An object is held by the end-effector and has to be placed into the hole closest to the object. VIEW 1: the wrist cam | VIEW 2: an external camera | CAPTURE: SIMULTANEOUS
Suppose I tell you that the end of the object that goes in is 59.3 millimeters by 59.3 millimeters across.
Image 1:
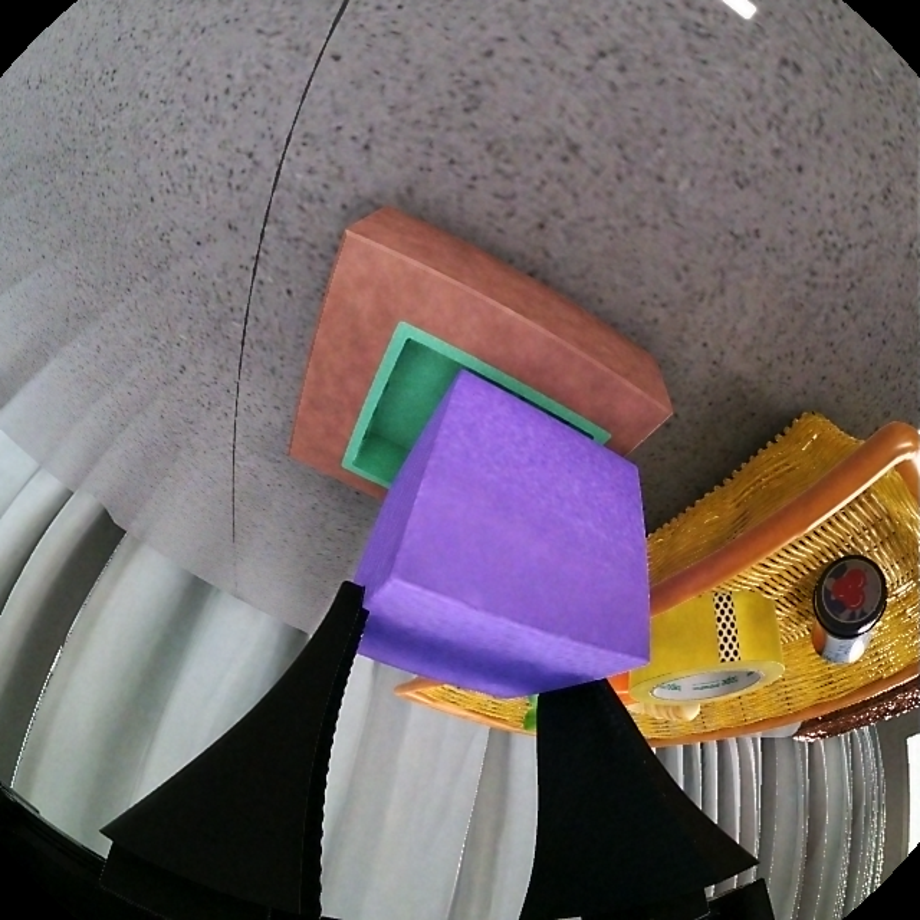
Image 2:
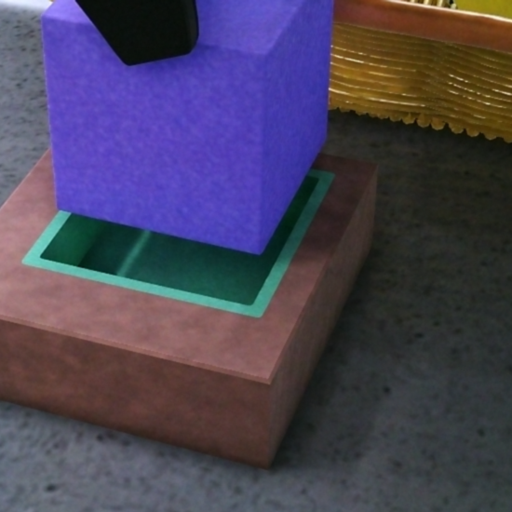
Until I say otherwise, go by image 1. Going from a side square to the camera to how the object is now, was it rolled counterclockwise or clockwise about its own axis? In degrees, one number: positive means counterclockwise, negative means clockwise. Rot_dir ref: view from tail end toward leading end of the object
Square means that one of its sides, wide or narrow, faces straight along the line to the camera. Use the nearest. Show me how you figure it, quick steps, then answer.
Across its leading end, its midline runs from (419, 436) to (578, 513)
Square to the camera, that would run from (413, 462) to (595, 491)
So it's rolled about 24° clockwise
Answer: -24

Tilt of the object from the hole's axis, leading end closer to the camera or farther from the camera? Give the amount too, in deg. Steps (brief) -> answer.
Leading end at (504, 477)
50 mm back along its center line: (477, 626)
If it were straight, that would be at (476, 625)
The difference has a component of 0.8 px farther from the camera
At about 1.47 px/mm, that's 0.8 / 1.47 = 0.5 mm
Its tail end leans asin(0.5 / 50) = 1° that way, so its leading end points closer to the camera
Answer: Closer, 1°

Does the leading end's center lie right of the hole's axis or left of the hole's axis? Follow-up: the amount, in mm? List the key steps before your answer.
Leading end at (504, 477), hole at (460, 452)
Gap along the axis ≈ 3.6 mm
Pushed straight in, it lands at (505, 469)
Its miss has a component of 48.0 px right
Scale that way ≈ 3.14 px/mm
Offset = 48.0 / 3.14 = 15.3 mm
Answer: Right, 15.3 mm

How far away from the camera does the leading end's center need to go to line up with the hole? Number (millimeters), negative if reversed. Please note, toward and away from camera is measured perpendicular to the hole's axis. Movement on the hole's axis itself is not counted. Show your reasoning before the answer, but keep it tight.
Image 1: leading end at (504, 477), hole at (460, 452)
Image 2: leading end at (195, 174), hole at (183, 216)
Let g be the gap along the axis, d the offset away from image 1's camera, and s the offset to the right in image 1
s ≈ 15.3 mm
In image 1 it looks 3.7 mm out along the axis: 0.72 g + 0.69 d - 0.06 s = 3.7
In image 2 it looks 3.7 mm across the axis (right is positive): 1.0 d + 0.05 s = 3.7
Solving: g = 3.6 mm, d = 2.9 mm
Answer: -2.9
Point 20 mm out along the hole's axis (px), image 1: (446, 501)
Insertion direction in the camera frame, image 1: [0.20, -0.70, 0.68]
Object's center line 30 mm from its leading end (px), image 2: (194, 81)
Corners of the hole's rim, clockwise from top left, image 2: (125, 140), (320, 177), (251, 306), (38, 258)
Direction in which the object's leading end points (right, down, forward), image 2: [0.03, 0.77, 0.63]
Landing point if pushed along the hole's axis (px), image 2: (195, 184)
